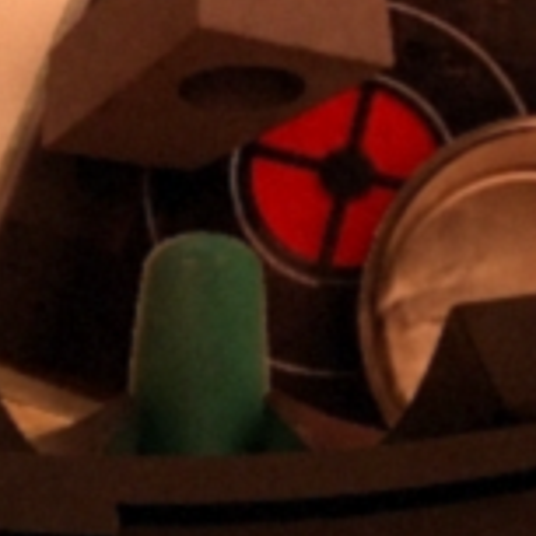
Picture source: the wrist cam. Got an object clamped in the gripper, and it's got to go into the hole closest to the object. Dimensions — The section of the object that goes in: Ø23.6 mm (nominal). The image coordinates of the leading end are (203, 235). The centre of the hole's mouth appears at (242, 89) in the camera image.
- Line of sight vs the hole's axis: 69.3 deg

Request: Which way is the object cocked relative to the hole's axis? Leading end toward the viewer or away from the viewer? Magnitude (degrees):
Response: Away, 1.3 deg

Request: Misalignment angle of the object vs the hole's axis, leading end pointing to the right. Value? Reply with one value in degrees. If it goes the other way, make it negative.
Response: 0.4

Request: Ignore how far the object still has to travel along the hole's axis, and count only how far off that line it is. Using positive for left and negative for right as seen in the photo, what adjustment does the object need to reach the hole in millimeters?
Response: -8.1 mm

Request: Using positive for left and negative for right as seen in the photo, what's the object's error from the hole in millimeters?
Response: +8.1 mm
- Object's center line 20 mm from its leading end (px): (203, 336)
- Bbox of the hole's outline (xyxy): [177, 65, 306, 111]
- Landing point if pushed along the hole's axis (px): (201, 99)
